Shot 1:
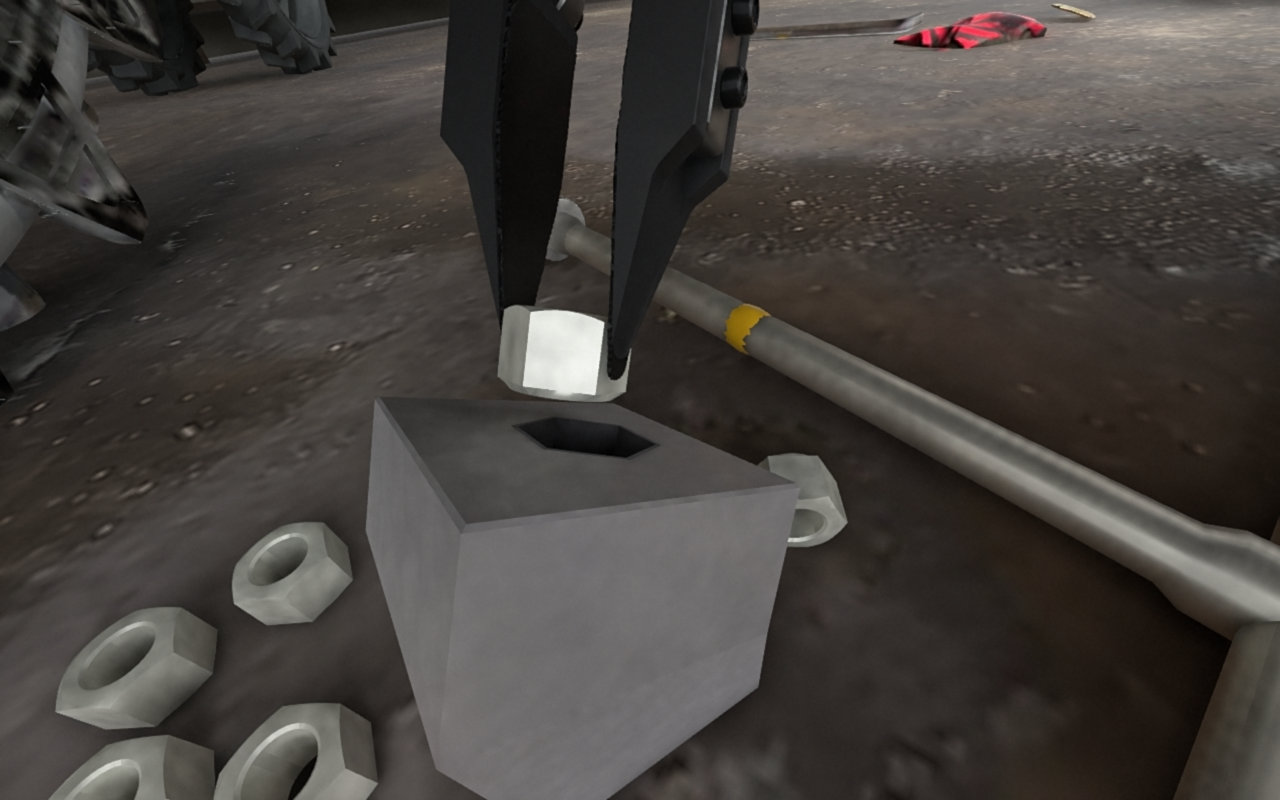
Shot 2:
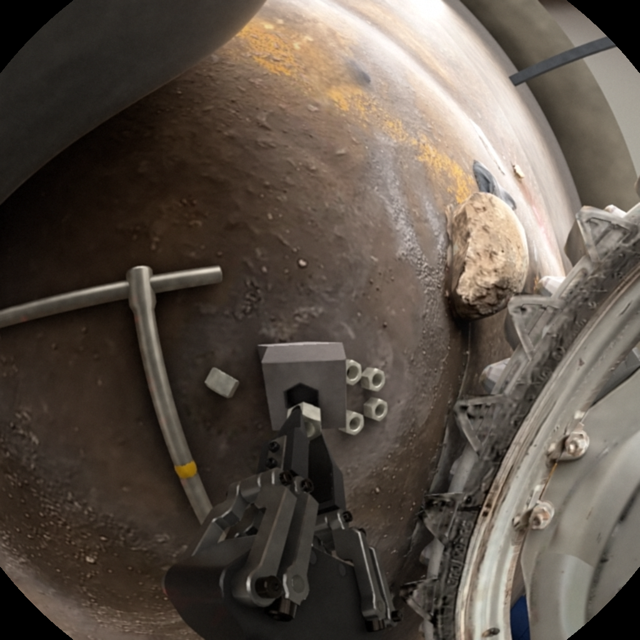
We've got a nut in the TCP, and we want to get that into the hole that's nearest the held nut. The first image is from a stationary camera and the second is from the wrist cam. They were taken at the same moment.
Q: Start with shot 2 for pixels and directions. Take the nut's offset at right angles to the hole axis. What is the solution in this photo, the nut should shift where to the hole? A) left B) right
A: A
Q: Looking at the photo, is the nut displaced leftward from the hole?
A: No
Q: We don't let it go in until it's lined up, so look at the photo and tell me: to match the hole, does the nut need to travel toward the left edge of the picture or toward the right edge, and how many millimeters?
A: Toward the left edge, 2.6 mm
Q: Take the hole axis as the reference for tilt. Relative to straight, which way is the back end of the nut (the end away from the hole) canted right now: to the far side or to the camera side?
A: Far side
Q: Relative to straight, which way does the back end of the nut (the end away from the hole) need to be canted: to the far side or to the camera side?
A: Camera side
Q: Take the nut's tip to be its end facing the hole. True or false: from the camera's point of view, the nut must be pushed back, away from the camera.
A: False
